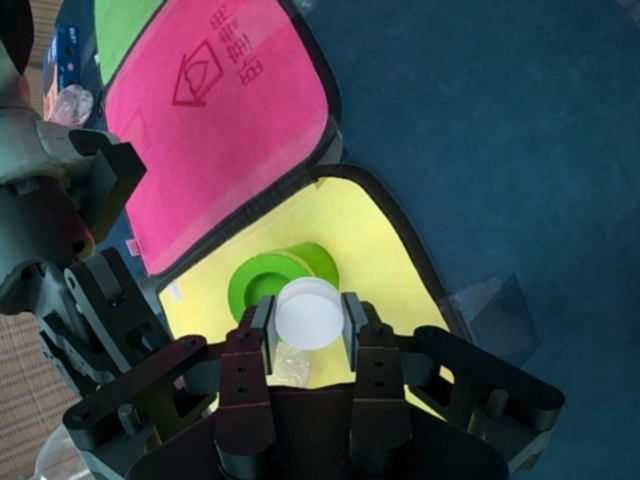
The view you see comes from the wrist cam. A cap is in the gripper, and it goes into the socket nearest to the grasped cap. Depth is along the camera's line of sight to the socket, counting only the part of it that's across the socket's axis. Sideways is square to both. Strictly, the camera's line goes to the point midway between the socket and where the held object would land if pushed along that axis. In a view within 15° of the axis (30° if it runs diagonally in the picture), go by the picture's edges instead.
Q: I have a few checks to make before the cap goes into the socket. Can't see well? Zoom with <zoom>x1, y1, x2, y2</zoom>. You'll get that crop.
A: <zoom>210, 180, 420, 390</zoom>
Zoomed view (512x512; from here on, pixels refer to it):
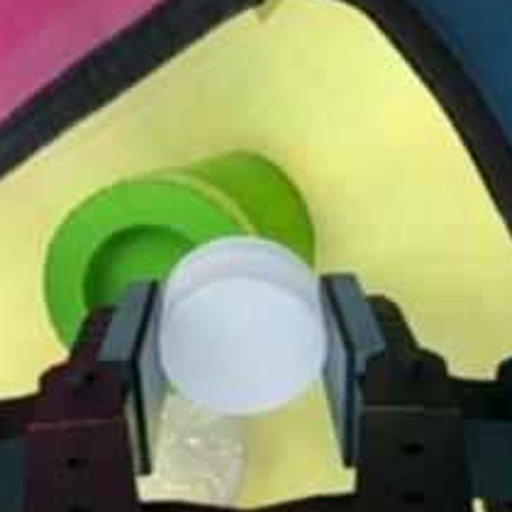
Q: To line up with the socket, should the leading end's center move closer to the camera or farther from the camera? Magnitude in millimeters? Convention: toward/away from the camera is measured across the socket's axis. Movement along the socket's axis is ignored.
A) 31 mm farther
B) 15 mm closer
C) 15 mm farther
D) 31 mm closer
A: C
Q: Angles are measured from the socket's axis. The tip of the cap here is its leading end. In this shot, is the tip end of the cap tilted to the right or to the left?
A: It's tilted to the left.
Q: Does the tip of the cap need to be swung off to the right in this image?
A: Yes.
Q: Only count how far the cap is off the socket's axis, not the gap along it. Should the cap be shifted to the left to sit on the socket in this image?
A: Yes
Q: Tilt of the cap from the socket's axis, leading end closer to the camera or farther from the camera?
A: Closer
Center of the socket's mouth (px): (150, 292)
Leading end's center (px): (241, 305)
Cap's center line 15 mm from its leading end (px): (242, 347)
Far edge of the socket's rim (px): (124, 350)
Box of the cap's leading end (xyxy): [163, 236, 319, 368]
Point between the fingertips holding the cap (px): (242, 336)
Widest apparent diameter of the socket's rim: 139 px
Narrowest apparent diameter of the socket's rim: 130 px
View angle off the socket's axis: 18°
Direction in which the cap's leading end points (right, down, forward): [-0.05, -0.34, 0.94]
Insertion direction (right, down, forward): [0.03, -0.09, 1.00]
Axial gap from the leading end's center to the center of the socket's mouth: 28 mm
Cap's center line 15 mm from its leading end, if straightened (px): (236, 328)
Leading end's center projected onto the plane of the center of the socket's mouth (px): (248, 273)
